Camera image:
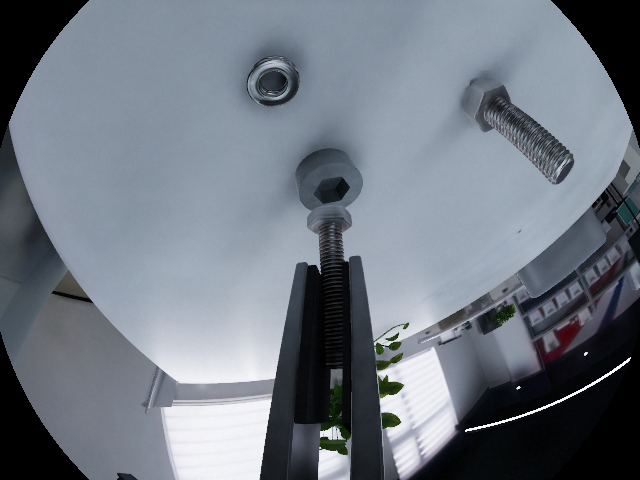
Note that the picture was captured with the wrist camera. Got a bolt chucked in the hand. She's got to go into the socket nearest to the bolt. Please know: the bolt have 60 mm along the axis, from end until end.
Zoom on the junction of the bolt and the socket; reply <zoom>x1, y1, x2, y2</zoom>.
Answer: <zoom>170, 110, 440, 380</zoom>
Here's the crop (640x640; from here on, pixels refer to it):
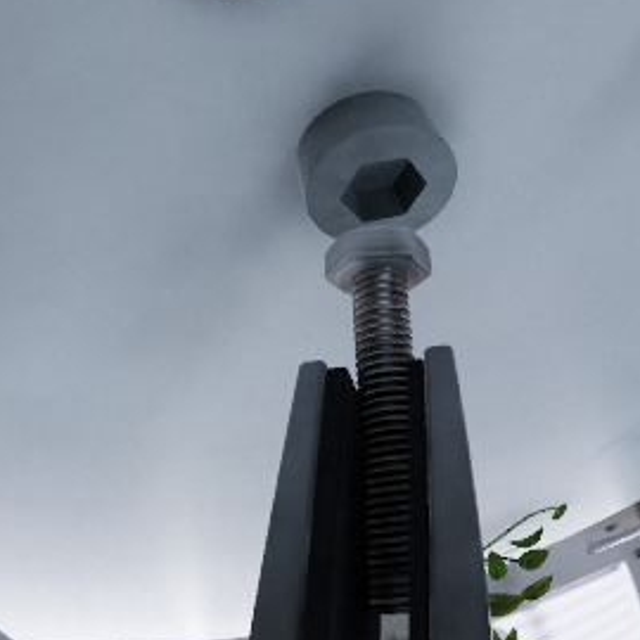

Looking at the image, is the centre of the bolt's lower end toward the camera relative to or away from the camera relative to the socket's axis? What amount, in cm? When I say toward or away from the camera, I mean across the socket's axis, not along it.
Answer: toward, 1.0 cm

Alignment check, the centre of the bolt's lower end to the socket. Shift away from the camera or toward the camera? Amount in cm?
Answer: away, 1.0 cm

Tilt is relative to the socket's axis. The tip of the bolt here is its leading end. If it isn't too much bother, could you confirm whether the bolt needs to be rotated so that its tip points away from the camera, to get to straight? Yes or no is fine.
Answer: Yes

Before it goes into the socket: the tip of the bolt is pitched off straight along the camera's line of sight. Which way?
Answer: Toward the lens

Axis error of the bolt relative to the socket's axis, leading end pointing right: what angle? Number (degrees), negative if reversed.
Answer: 13

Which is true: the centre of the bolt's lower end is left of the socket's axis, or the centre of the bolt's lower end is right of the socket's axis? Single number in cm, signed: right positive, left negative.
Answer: -0.5

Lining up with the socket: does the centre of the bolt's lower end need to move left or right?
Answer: right
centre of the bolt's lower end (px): (376, 249)
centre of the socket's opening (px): (384, 191)
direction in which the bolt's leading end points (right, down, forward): [-0.05, -0.92, 0.39]
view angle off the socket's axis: 45°
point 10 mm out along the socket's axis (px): (397, 223)
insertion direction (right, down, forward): [-0.23, -0.79, 0.56]
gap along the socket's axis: 2.2 cm
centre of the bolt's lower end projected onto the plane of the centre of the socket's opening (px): (348, 169)
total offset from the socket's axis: 1.1 cm
